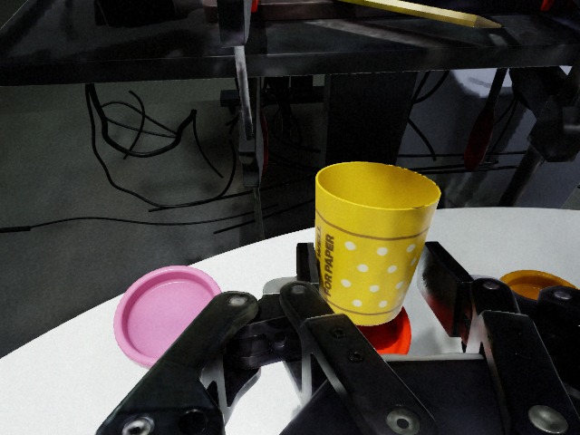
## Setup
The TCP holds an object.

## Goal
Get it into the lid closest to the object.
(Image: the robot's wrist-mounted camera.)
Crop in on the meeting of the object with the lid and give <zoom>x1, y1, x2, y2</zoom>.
<zoom>150, 105, 480, 435</zoom>
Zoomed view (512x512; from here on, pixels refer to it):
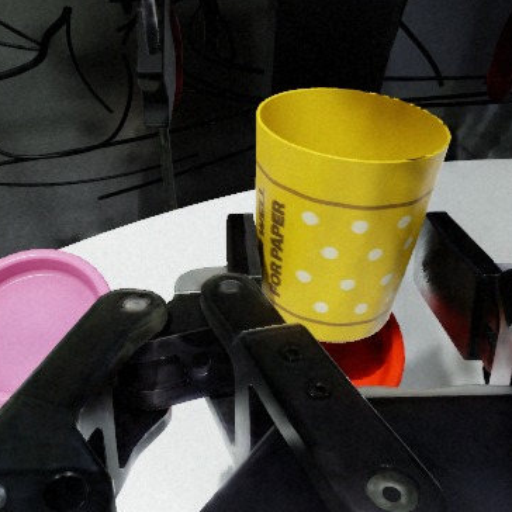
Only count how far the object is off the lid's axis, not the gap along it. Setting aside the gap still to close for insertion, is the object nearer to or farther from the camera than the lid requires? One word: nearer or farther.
farther
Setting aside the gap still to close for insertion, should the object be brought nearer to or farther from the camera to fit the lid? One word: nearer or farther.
nearer
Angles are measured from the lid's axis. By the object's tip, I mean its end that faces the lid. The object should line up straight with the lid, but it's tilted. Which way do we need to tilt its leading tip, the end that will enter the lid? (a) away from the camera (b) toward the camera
a
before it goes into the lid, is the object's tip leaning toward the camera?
yes
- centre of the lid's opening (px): (315, 339)
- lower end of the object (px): (322, 300)
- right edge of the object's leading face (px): (389, 315)
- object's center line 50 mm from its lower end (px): (349, 139)
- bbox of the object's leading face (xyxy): [256, 261, 388, 346]
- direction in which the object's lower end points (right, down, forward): [-0.05, 0.89, 0.46]
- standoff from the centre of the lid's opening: 10 mm
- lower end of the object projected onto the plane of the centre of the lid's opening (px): (318, 316)
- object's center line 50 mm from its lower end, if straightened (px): (348, 189)
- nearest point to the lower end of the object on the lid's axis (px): (319, 323)
